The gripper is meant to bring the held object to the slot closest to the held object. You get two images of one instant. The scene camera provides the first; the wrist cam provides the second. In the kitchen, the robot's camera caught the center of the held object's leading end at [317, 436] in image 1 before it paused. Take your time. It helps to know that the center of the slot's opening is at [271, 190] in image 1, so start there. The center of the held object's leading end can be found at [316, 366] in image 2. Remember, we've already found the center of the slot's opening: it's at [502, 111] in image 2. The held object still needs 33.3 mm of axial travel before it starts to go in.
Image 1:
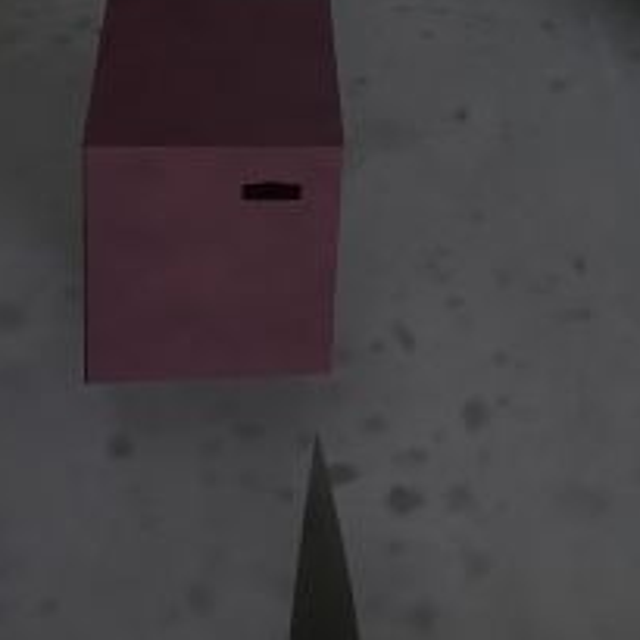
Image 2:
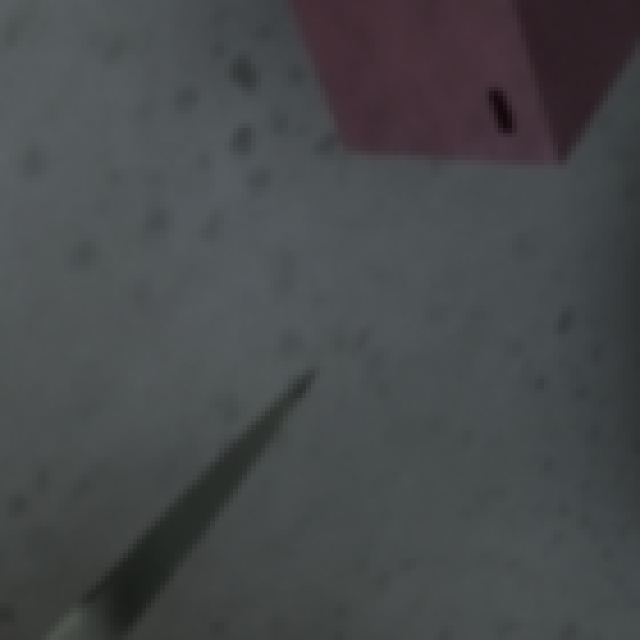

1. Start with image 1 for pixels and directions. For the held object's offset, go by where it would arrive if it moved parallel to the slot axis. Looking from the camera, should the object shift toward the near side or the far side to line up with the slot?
Near side
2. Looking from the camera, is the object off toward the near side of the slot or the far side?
Far side
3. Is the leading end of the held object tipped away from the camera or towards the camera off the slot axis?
towards
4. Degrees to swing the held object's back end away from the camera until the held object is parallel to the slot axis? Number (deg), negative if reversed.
-3
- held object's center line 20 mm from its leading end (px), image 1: [323, 628]
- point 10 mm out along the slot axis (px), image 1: [272, 246]
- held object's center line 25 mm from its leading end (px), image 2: [142, 576]
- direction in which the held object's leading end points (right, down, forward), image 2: [0.56, -0.59, 0.58]
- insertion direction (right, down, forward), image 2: [0.51, -0.60, 0.61]
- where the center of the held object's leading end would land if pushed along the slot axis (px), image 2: [482, 136]
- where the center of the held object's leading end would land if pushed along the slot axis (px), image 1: [305, 220]
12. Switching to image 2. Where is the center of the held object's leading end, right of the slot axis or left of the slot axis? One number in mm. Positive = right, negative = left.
0
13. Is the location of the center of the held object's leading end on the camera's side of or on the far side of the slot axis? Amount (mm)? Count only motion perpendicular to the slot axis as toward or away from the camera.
far side, 4 mm
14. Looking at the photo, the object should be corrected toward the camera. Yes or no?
Yes
